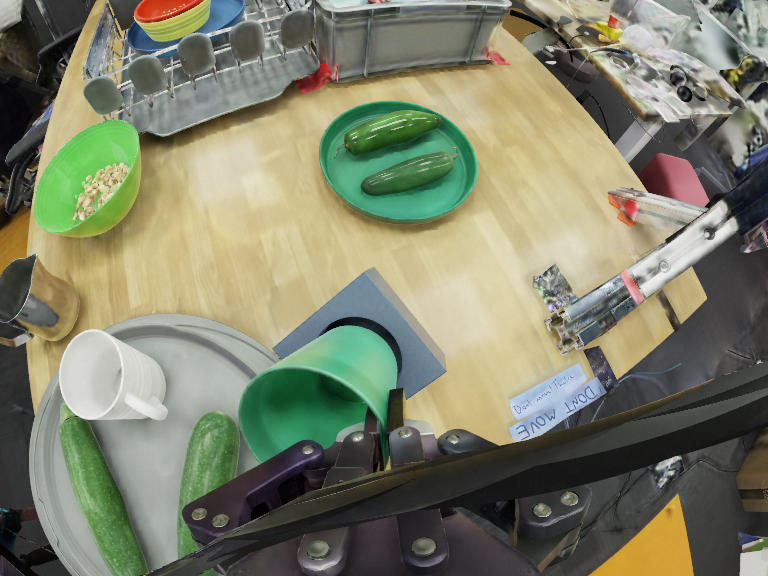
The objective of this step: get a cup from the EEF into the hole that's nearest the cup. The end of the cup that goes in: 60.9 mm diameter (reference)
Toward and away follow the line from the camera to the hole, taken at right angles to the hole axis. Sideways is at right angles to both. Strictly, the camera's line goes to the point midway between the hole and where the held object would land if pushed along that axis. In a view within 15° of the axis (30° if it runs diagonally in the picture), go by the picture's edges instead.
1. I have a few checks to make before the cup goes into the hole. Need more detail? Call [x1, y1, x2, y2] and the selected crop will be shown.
[240, 280, 470, 510]
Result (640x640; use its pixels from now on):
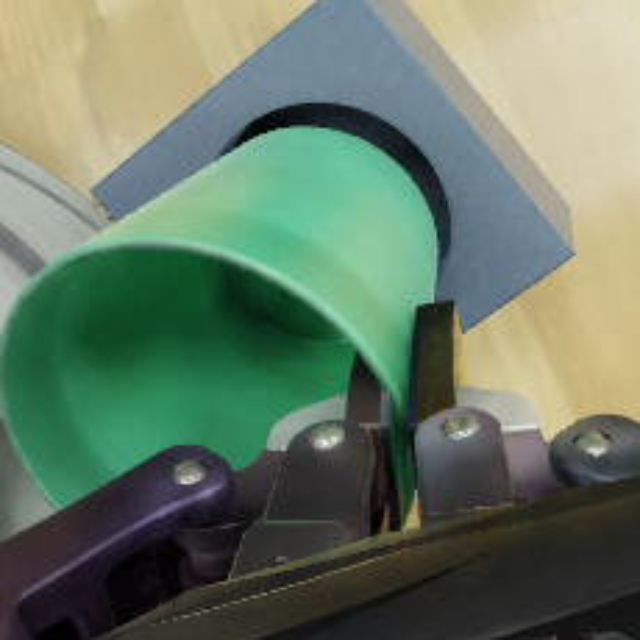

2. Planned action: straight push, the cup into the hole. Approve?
No. Swing the cup's back end 5° toward the camera, pivoting on its leading end. Then slide it straight in.

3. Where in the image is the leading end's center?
(318, 239)

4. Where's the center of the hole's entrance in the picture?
(323, 227)

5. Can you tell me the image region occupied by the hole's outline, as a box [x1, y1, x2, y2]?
[201, 103, 450, 342]

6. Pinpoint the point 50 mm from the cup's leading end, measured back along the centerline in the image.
(253, 343)

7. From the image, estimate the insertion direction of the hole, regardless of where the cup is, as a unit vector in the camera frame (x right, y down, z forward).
[0.12, -0.13, 0.98]

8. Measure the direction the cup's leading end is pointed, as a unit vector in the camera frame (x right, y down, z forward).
[0.17, -0.20, 0.96]

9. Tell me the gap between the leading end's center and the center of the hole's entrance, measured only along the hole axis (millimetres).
8 mm

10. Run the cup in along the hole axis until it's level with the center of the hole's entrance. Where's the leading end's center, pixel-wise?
(324, 229)
